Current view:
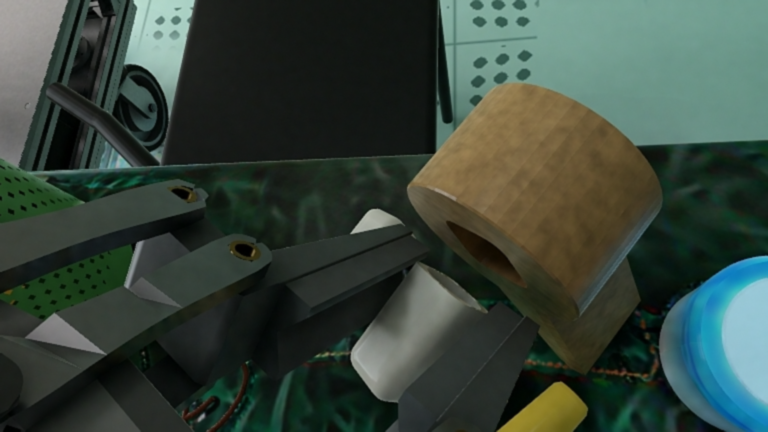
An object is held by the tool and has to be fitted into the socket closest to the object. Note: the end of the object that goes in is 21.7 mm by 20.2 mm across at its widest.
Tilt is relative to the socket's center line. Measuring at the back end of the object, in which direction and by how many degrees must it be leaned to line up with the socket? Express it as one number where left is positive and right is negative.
+3°
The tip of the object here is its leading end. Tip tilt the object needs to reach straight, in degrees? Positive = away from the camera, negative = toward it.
+15°
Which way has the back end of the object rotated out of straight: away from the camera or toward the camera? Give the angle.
Away from the camera, 15°
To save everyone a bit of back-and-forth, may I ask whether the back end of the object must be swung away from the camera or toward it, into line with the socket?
Toward
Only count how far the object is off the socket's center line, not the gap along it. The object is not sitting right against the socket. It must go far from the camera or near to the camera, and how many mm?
Near to the camera, by 4.8 mm.
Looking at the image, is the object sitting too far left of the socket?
Yes
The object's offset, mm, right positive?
-1.1 mm
